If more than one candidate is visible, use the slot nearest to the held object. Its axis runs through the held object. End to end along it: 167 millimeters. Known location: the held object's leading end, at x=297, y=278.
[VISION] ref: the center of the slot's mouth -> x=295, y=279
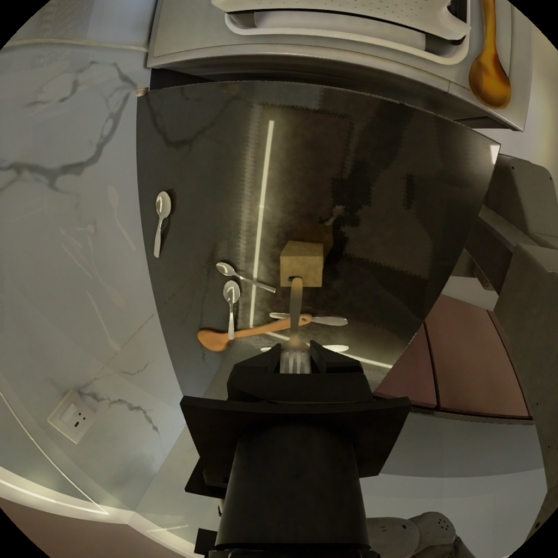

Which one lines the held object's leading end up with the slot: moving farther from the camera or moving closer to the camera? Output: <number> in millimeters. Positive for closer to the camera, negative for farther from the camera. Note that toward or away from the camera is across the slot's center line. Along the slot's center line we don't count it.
-3.2
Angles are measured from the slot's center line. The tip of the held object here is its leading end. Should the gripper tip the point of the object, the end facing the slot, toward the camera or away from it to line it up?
Away from it
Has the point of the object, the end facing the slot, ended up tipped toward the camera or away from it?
Toward the camera
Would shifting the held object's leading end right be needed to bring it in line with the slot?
no
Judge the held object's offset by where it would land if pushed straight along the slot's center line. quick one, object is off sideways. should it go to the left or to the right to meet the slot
to the left
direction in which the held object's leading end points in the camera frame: [0.08, -0.50, 0.86]
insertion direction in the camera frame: [0.08, -0.30, 0.95]
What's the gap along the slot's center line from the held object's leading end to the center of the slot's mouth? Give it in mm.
Can't tell exactly from this far: roughly 0 to 27 mm. A closer look would help.
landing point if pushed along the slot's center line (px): x=297, y=276
